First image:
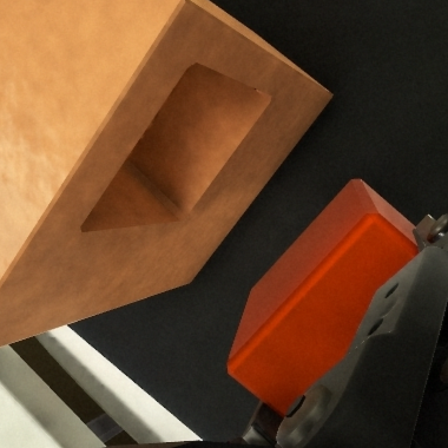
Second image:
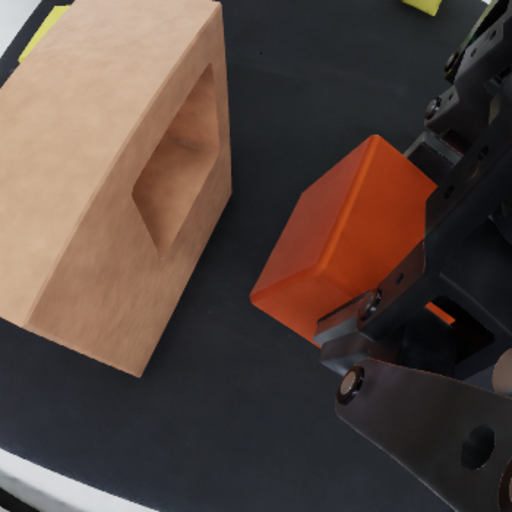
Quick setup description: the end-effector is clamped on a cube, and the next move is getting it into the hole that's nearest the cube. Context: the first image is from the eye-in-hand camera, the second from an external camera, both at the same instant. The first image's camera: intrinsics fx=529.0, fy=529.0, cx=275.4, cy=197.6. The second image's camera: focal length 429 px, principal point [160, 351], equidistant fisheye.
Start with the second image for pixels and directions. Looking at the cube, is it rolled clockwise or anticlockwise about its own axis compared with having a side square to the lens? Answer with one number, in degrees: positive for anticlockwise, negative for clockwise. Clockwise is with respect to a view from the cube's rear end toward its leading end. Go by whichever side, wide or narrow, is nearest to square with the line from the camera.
-32

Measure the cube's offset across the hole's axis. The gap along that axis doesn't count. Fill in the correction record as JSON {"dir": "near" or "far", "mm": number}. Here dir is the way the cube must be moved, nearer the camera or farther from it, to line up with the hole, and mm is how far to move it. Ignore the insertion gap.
{"dir": "near", "mm": 1.4}

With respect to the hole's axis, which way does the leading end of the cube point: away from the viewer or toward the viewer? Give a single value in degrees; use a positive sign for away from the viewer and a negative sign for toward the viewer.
-15

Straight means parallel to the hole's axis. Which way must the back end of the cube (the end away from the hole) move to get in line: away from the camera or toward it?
Toward it

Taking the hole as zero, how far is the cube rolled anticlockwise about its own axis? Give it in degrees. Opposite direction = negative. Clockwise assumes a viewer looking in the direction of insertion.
-3

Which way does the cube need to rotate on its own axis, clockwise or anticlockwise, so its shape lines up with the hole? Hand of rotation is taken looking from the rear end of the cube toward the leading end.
anticlockwise

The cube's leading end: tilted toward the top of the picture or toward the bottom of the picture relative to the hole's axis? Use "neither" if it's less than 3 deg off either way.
up
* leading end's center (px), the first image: [297, 258]
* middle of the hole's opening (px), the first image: [187, 156]
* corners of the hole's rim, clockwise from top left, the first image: [192, 60], [273, 97], [183, 220], [76, 233]
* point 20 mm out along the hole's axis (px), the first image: [238, 203]
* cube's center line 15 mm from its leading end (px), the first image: [340, 295]
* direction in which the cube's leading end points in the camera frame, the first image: [-0.76, -0.65, -0.07]
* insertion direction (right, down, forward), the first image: [-0.72, -0.64, 0.26]
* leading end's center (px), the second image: [307, 220]
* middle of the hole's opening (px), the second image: [185, 167]
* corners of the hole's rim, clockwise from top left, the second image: [211, 58], [220, 152], [162, 262], [129, 192]
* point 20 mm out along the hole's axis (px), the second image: [244, 188]
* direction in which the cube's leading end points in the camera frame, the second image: [-0.86, -0.50, -0.11]
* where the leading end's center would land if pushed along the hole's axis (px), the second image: [184, 172]
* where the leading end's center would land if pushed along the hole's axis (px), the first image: [189, 159]
